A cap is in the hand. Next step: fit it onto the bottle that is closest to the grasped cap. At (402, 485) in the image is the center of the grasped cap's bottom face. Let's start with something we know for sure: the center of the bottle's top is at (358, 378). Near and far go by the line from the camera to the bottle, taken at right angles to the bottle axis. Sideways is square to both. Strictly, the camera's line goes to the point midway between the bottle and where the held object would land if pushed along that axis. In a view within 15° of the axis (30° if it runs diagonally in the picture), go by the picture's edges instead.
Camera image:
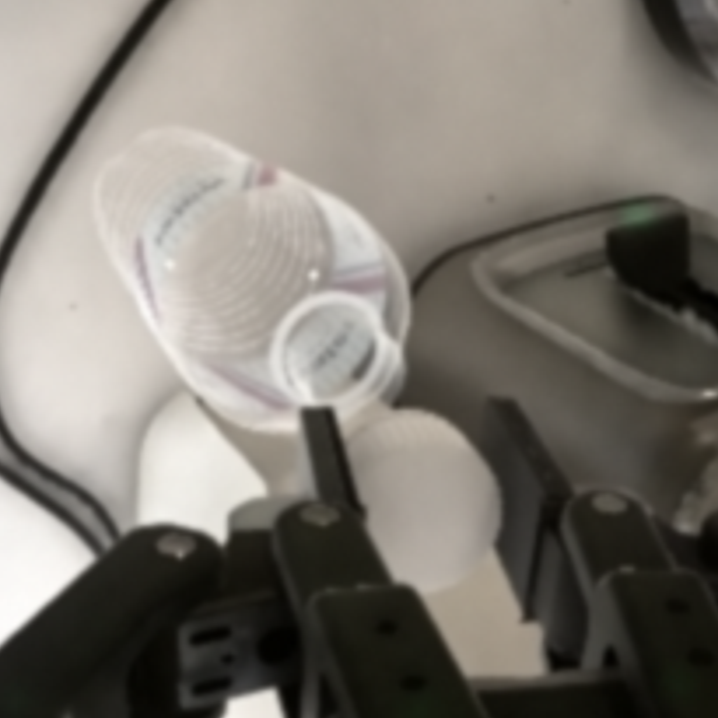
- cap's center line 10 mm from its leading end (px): (413, 503)
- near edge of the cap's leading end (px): (351, 431)
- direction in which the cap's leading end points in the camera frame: [-0.04, -0.23, 0.97]
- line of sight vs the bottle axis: 31.5°
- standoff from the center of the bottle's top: 41.6 mm
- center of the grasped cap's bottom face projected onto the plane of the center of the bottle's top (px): (321, 397)
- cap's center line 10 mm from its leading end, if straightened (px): (427, 511)

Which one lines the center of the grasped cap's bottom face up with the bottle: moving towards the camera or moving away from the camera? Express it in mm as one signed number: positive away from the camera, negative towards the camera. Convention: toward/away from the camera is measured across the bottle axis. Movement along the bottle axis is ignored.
3.2

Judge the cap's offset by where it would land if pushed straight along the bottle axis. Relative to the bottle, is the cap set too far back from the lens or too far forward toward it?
Too far forward toward the lens, 3.2 mm.

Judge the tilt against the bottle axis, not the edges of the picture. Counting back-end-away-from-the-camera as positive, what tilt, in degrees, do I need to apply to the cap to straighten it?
16.9 degrees
